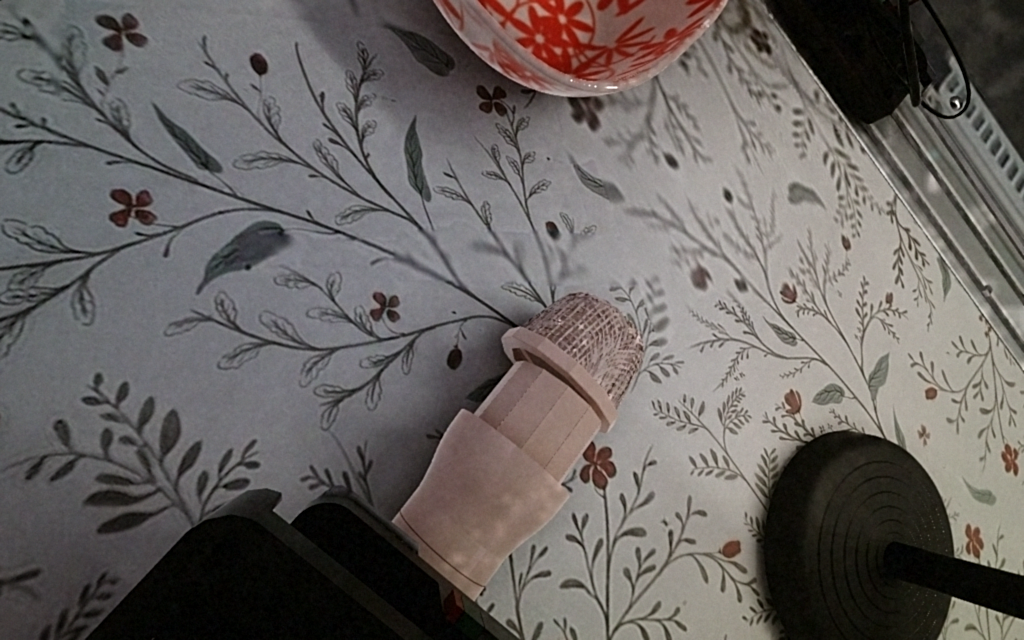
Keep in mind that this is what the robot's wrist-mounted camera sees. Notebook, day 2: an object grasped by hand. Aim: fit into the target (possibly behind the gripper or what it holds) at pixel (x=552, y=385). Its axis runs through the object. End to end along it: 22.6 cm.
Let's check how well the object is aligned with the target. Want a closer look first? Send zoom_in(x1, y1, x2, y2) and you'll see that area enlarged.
zoom_in(340, 290, 690, 640)
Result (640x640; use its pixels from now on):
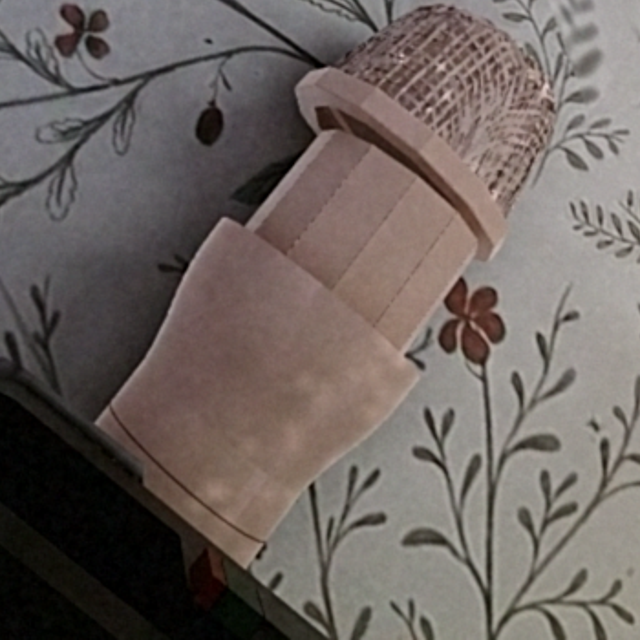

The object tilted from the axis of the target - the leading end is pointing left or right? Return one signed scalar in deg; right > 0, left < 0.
-4

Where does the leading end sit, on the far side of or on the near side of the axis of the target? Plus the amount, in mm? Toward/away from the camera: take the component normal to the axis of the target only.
near side, 5.1 mm

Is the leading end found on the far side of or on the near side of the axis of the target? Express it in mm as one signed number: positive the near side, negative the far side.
+5.1

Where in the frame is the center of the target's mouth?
(389, 174)

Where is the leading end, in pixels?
(397, 191)

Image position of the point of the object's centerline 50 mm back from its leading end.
(229, 413)

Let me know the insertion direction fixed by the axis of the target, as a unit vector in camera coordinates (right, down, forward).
[0.67, -0.69, 0.28]

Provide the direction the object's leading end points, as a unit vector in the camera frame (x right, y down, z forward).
[0.62, -0.73, 0.29]

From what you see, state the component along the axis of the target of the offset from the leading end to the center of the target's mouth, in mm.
2.6 mm

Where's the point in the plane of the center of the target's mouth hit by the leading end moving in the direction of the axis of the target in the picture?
(406, 181)

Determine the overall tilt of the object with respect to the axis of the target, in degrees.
4°
